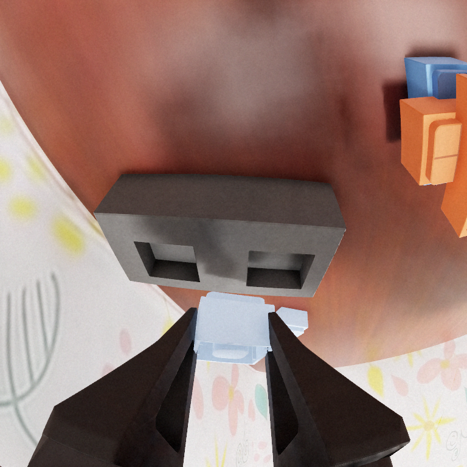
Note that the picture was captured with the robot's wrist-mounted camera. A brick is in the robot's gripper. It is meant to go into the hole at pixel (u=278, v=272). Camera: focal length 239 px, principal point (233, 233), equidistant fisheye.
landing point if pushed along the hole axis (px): (235, 265)
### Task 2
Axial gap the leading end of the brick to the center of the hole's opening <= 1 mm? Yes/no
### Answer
no
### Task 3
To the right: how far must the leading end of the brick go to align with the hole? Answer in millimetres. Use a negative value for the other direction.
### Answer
23.2
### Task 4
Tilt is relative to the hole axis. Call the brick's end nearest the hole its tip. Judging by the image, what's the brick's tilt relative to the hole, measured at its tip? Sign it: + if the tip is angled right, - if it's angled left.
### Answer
-5°
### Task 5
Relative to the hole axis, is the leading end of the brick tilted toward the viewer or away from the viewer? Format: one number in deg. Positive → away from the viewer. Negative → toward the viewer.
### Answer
1
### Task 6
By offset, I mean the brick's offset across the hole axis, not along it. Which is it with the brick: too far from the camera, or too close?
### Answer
Too close to the camera, 4.5 mm.
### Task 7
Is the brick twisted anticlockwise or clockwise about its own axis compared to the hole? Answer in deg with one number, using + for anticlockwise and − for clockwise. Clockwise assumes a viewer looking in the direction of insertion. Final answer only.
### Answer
-13
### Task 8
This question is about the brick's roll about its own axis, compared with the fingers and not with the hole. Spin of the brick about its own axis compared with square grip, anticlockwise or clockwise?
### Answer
clockwise
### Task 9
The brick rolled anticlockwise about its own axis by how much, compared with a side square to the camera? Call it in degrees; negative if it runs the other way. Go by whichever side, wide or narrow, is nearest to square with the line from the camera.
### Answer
-12
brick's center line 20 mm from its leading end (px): (230, 346)
